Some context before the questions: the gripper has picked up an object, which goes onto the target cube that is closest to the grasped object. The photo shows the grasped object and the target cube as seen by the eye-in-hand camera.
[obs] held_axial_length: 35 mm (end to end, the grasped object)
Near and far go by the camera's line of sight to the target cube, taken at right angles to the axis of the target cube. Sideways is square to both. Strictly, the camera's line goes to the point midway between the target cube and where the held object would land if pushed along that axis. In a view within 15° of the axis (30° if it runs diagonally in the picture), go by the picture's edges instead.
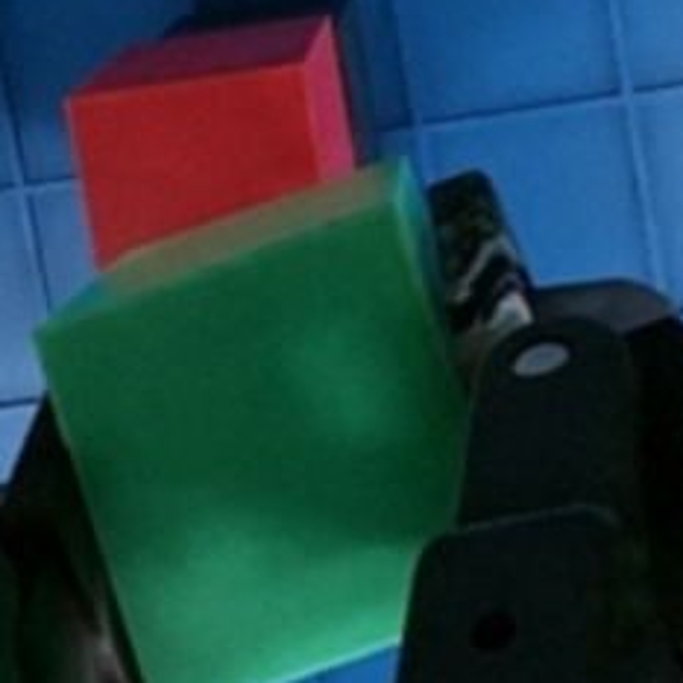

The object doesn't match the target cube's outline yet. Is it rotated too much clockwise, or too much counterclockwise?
It's rotated too much counterclockwise.
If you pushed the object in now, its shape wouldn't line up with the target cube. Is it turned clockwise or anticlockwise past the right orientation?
It's turned anticlockwise past it.
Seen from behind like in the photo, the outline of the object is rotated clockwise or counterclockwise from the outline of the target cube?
counterclockwise
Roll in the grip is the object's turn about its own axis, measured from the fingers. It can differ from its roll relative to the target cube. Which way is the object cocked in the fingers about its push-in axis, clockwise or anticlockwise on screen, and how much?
clockwise, 1.5°
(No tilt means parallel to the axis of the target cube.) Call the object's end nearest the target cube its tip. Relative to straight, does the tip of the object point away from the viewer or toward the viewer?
away
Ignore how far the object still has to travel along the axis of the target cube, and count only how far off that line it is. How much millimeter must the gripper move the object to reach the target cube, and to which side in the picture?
20.0 mm to the left
